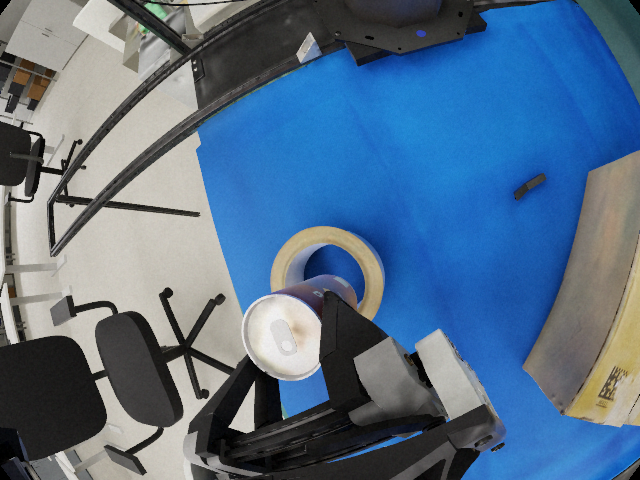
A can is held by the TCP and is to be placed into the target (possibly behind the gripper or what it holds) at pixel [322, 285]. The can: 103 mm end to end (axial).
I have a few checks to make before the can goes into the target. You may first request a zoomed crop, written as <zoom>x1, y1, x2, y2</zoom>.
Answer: <zoom>270, 210, 440, 380</zoom>
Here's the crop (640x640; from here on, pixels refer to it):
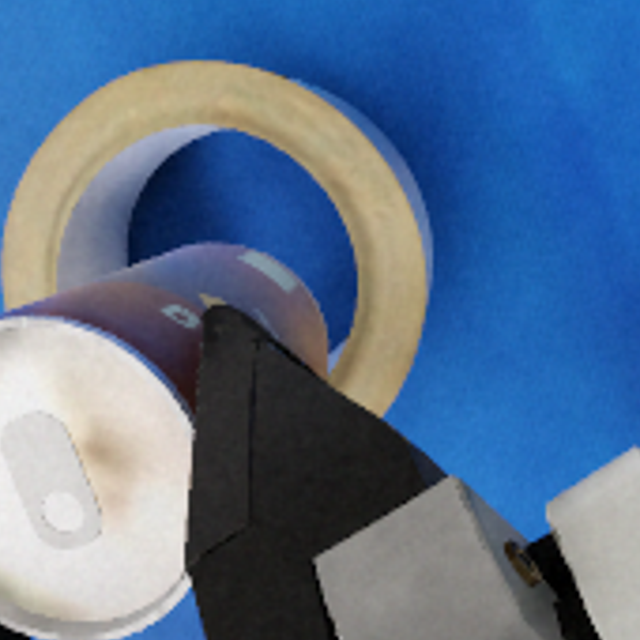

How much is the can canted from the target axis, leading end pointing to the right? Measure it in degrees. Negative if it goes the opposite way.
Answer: 1

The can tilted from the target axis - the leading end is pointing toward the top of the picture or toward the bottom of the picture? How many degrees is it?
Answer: 1° down

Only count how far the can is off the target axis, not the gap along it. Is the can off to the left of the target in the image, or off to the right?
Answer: It's off to the right.

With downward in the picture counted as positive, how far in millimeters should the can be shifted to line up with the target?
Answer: -14 mm

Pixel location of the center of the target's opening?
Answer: [198, 284]

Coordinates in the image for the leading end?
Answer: [224, 347]

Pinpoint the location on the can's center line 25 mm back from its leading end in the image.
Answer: [194, 371]

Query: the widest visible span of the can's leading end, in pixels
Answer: 209

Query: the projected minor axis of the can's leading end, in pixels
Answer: 196

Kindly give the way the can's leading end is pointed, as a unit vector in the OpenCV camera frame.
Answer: [0.29, 0.02, 0.96]

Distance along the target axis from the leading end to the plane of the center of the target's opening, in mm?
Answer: Unclear at this size: roughly 0 to 19 mm. A closer look would settle it.

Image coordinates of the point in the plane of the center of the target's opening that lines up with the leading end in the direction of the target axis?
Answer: [228, 343]

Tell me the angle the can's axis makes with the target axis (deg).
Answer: 1
